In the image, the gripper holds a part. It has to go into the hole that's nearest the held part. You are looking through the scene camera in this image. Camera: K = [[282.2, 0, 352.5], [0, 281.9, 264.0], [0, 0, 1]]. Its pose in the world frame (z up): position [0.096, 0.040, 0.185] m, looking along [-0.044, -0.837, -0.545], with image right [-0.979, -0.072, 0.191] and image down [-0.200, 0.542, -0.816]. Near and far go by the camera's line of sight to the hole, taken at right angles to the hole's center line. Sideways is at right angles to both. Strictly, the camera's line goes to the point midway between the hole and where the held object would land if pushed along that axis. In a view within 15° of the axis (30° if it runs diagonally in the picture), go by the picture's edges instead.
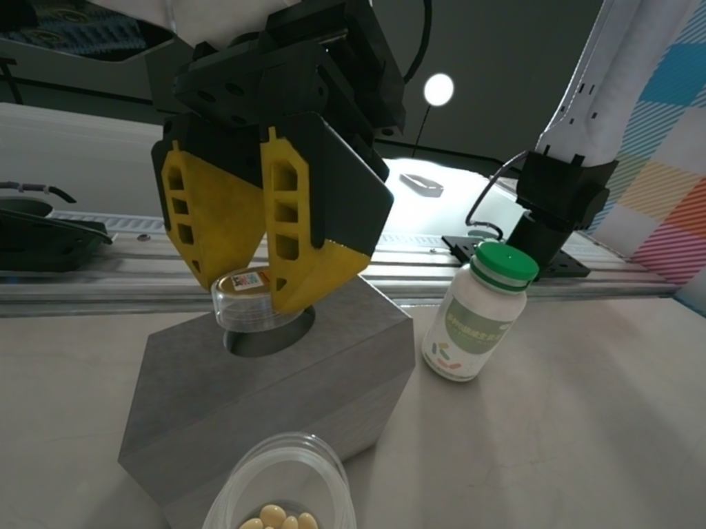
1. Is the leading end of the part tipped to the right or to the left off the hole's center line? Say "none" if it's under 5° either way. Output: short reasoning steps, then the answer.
Leading end at (262, 309)
10 mm back along its center line: (260, 289)
If it were straight, that would be at (256, 291)
The difference has a component of 4.0 px to the right
At about 2.37 px/mm, that's 4.0 / 2.37 = 1.7 mm
Its tail end leans asin(1.7 / 10) = 10° that way, so its leading end points to the left
Answer: Left

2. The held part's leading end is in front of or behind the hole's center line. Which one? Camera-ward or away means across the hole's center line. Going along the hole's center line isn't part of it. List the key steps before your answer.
Leading end at (262, 309), hole at (270, 322)
Gap along the axis ≈ 7.4 mm
Pushed straight in, it lands at (267, 321)
Its miss has a component of 2.5 px away from the viewer
Scale that way ≈ 1.19 px/mm
Offset = 2.5 / 1.19 = 2.1 mm
Answer: Behind

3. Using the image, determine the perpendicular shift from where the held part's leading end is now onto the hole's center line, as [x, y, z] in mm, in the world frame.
[-1.9, 1.2, 0.8]

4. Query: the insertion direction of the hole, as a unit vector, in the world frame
[-0.33, 0.08, -0.94]

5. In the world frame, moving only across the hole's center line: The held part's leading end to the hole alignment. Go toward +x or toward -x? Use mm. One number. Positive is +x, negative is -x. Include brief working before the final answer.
Move to the right ≈ 1.2 mm, along [-0.82, -0.51, 0.25]
Move away from the viewer ≈ -2.1 mm, along [0.46, -0.86, -0.24]
x: 1.2 × -0.82 + -2.1 × 0.46 = -2.0 mm
Answer: -2.0

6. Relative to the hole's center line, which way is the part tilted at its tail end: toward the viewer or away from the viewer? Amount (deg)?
Away, 4°
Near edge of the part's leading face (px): (270, 329)
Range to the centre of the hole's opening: 14.0 cm
